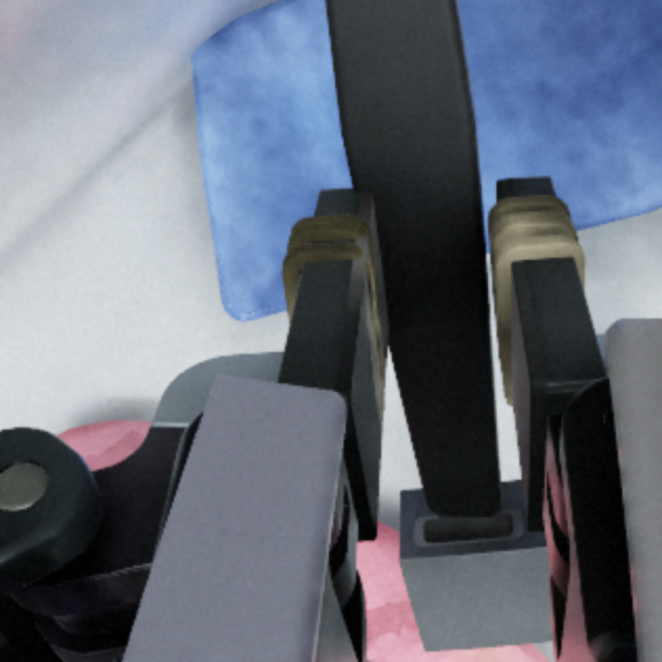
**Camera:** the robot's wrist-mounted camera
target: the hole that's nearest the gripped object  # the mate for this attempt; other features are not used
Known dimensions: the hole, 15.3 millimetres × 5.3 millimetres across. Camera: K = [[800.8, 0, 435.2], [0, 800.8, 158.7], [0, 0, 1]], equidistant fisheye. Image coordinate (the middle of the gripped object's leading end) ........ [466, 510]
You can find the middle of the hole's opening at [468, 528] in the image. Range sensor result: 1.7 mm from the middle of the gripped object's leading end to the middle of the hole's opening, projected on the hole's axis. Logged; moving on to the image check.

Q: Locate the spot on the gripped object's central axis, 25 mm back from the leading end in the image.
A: [452, 416]

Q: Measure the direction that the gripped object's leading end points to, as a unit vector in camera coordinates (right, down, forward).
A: [0.11, 0.87, 0.48]

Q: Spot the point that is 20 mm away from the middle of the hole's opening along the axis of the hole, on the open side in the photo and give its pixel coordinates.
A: [457, 455]

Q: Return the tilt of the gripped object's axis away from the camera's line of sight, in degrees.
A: 36

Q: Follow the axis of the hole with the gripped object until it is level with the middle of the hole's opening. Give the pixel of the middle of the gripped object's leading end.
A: [467, 516]

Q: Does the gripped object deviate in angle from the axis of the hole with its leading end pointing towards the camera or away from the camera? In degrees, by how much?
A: 1 degree away

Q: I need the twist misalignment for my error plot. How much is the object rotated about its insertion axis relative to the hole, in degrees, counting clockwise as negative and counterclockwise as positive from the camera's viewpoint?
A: -7°

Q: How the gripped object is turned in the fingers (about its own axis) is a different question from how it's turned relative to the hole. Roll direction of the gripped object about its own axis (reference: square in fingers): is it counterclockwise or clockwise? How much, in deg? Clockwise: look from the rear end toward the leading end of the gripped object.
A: 7 degrees clockwise

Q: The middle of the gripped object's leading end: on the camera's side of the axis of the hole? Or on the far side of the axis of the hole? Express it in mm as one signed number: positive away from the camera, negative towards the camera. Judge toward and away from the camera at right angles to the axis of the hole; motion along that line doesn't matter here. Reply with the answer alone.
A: +2.5

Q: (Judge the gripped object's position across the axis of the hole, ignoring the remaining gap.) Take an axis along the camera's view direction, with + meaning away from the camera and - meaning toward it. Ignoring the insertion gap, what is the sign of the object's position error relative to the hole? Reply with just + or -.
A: +

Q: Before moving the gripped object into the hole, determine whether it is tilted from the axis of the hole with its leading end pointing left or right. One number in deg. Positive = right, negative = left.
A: 0
